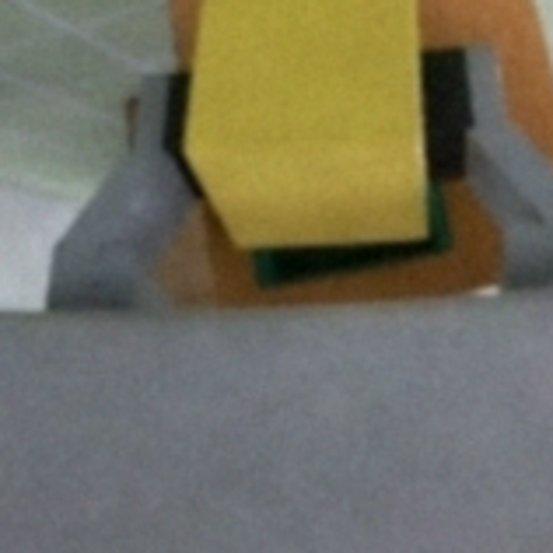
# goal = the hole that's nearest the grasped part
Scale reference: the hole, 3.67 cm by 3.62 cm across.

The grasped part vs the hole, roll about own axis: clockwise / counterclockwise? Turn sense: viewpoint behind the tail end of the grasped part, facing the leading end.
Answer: clockwise
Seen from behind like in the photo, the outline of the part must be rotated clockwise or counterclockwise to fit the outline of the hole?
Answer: counterclockwise
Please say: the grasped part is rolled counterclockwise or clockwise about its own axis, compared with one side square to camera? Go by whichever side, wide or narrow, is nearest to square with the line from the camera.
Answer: clockwise
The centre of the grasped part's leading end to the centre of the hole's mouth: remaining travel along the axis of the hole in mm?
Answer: Unclear when looking along the axis: about 14 to 33 mm. A side view would help.
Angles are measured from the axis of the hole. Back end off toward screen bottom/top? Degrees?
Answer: Toward screen top, 17°
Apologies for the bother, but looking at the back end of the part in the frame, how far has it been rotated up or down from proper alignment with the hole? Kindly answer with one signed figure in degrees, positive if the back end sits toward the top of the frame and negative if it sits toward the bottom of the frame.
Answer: +17°
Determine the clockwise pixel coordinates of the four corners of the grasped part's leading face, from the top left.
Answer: (245, 89), (420, 78), (429, 241), (234, 249)
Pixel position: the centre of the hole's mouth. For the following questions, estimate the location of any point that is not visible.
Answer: (338, 177)
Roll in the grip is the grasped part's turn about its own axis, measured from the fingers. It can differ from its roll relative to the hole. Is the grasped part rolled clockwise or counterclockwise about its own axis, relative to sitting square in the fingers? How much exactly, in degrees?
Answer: clockwise, 1°
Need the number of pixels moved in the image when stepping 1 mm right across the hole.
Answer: 5.0
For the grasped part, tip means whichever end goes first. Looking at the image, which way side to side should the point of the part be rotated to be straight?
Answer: Left
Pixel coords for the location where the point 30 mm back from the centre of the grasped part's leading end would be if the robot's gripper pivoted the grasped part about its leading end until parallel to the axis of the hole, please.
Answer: (319, 124)
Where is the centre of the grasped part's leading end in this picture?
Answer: (331, 161)
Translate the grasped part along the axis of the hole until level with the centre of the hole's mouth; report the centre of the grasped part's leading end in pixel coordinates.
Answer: (337, 177)
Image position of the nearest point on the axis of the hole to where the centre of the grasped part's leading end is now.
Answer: (332, 161)
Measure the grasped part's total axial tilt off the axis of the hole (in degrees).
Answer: 17°
